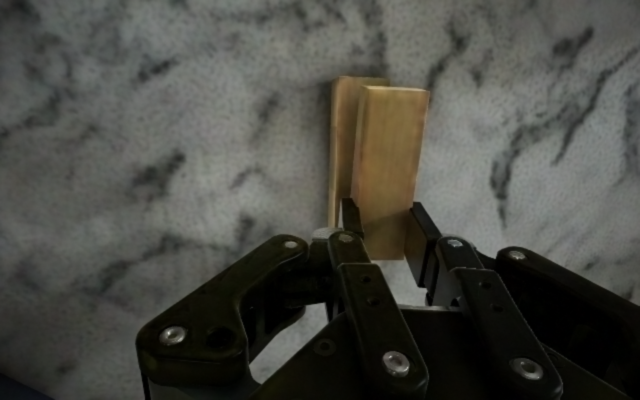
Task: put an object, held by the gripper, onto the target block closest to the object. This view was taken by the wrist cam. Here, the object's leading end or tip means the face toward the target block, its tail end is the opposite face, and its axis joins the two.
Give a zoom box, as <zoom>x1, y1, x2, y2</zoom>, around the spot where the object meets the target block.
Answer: <zoom>160, 0, 480, 320</zoom>
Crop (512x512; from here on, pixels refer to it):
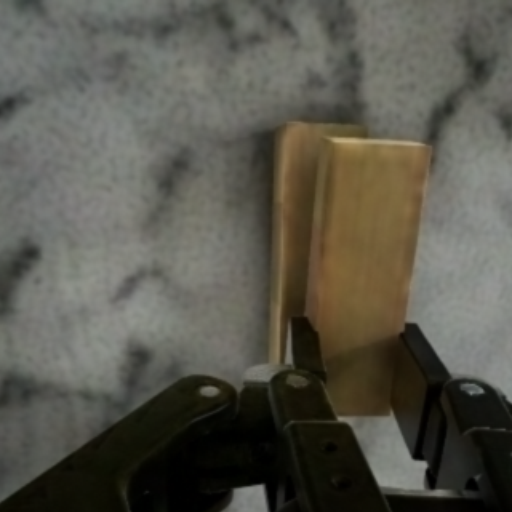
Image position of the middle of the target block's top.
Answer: [323, 256]
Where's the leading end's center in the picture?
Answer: [350, 275]
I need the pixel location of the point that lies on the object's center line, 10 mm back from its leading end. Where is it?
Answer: [360, 287]
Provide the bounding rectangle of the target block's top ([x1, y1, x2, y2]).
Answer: [277, 120, 371, 381]
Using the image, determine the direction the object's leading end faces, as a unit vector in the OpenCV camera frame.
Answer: [-0.10, -0.37, 0.92]
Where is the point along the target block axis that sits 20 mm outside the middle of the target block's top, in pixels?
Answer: [345, 265]
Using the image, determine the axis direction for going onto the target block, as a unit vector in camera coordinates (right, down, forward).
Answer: [-0.19, -0.21, 0.96]
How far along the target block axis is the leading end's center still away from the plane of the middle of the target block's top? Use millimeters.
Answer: 8.2 mm
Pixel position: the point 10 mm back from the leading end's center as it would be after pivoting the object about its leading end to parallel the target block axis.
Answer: [363, 281]
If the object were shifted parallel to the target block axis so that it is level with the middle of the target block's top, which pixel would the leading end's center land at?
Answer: [340, 271]
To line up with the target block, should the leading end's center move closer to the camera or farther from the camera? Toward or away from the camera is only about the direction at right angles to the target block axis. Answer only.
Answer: closer
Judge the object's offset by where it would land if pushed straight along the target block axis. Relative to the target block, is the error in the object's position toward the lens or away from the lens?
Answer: Away from the lens
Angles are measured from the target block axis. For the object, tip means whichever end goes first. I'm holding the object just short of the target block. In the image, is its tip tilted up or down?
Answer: Up
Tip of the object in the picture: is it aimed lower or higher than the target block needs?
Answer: higher
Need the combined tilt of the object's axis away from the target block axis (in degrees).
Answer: 10°
